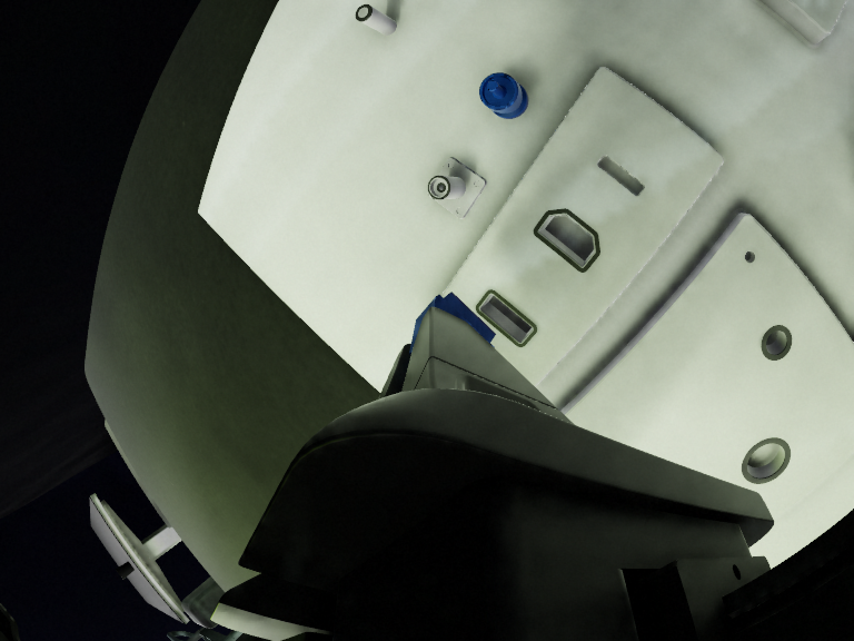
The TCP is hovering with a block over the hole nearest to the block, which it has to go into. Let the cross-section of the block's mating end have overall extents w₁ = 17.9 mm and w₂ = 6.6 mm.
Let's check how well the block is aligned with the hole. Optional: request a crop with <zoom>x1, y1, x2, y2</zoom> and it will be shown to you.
<zoom>430, 210, 580, 360</zoom>
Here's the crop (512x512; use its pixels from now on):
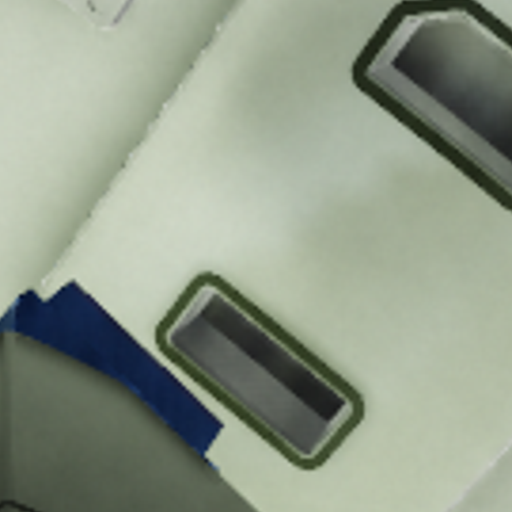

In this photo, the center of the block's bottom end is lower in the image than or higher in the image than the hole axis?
Higher

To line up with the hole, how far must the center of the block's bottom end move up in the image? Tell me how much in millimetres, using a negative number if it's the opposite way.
-8

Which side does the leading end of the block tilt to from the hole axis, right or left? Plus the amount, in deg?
Left, 2°

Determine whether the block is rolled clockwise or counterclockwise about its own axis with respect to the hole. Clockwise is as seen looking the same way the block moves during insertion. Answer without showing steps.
Clockwise

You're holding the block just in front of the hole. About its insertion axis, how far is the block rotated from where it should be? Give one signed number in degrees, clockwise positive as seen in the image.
+6°

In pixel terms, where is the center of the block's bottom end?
(125, 376)

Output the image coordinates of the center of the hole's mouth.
(258, 372)

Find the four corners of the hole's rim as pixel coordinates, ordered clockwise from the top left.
(207, 286), (350, 406), (307, 457), (167, 339)

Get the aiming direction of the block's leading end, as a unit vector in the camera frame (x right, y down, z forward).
[0.40, -0.34, 0.85]

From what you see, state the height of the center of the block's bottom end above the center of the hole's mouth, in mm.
29 mm

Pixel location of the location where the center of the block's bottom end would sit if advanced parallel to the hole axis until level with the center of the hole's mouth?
(220, 296)
